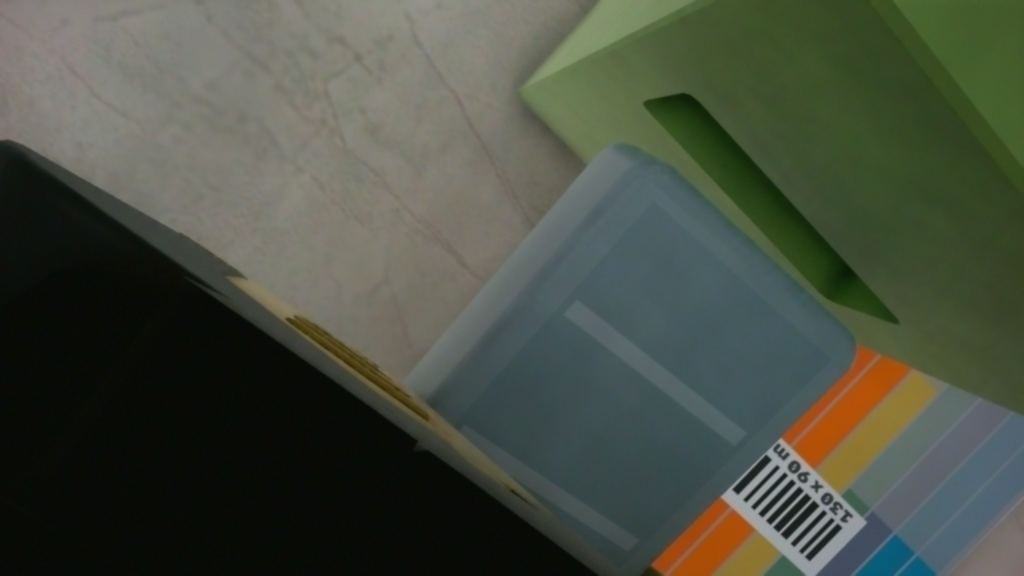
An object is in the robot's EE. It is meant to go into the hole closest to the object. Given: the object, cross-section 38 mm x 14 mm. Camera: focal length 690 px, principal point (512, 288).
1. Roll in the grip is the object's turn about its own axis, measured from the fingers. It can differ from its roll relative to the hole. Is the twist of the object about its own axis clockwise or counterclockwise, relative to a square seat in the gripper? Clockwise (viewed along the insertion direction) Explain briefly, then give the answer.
Across its leading end, its midline runs from (638, 140) to (838, 324)
Square in the fingers, that would run from (634, 139) to (844, 329)
So it's rolled about 5° clockwise
Answer: Clockwise
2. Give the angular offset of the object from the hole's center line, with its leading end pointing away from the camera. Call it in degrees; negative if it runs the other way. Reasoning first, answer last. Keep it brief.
If it were straight, the object would be seen about 77° from end-on
It's seen about 86° from end-on
Its back end leans 86 - 77 = 9° farther from the camera, so its leading end points closer to the camera
Answer: -9
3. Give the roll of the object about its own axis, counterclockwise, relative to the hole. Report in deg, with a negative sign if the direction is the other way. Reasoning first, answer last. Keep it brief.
Across its leading end, its midline runs from (638, 140) to (838, 324)
Matched to the hole, that would run from (635, 139) to (844, 329)
So it's rolled about 5° clockwise
Answer: -5
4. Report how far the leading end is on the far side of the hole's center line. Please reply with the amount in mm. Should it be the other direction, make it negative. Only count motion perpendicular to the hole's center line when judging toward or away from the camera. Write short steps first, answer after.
Leading end at (745, 239), hole at (767, 210)
Gap along the axis ≈ 6.3 mm
Pushed straight in, it lands at (782, 199)
Its miss has a component of 18.1 px closer to the camera
Scale that way ≈ 2.44 px/mm
Offset = 18.1 / 2.44 = 7.4 mm
Answer: -7.4
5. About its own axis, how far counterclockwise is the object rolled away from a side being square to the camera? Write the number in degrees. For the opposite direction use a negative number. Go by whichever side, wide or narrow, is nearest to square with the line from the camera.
-30
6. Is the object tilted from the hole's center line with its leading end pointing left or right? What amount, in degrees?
0°
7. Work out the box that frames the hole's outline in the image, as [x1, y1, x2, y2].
[638, 91, 906, 328]
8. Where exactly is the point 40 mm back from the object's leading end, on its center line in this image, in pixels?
(525, 473)
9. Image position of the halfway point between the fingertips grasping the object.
(488, 494)
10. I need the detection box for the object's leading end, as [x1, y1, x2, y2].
[621, 132, 871, 348]
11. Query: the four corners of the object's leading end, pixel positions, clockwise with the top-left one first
(621, 132), (659, 151), (871, 348), (808, 304)
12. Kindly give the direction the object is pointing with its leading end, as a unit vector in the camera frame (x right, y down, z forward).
[0.64, -0.74, -0.19]
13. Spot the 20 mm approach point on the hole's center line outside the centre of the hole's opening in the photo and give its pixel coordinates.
(660, 325)
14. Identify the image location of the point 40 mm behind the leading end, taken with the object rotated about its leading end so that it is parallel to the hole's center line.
(515, 484)
